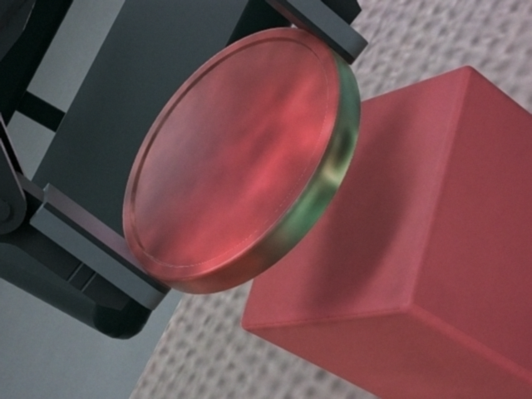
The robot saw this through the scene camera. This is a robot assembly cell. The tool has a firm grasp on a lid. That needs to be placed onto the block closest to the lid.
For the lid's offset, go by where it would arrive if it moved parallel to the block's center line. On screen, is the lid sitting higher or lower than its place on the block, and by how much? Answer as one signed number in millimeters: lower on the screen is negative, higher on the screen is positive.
-5 mm

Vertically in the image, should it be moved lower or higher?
Higher

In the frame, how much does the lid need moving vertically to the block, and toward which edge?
5 mm, toward the top edge

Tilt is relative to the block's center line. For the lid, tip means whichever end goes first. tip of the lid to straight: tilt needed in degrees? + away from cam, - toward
-9°

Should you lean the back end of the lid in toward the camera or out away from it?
away

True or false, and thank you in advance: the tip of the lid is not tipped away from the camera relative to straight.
False

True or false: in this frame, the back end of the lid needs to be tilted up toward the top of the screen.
False

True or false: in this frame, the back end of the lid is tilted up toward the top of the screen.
True

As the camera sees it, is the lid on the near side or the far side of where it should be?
the near side
